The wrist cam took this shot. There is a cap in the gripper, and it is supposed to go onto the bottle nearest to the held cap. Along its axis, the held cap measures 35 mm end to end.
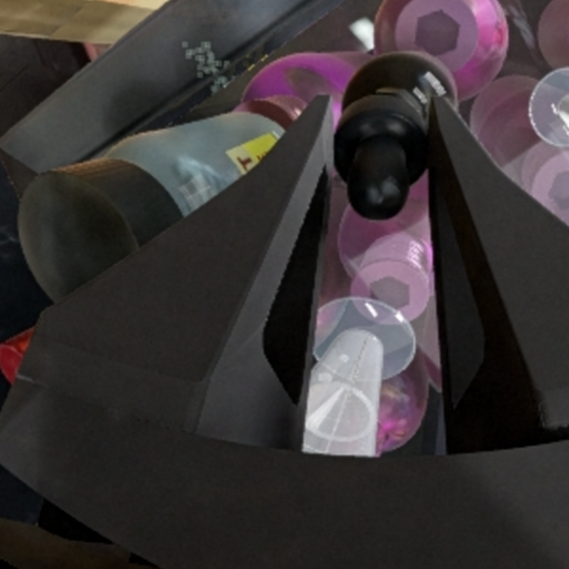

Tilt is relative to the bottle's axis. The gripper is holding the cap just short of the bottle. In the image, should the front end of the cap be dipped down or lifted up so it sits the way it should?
down
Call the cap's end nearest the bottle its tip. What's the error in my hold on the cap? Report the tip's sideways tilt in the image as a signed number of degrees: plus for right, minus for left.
-7°
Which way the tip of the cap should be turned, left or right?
It should be turned to the right.
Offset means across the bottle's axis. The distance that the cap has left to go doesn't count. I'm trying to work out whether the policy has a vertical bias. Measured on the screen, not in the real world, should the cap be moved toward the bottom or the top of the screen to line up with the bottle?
Top
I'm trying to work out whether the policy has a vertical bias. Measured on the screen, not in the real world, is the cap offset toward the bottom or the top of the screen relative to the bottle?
Bottom
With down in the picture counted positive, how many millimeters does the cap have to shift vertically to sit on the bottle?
-2.2 mm
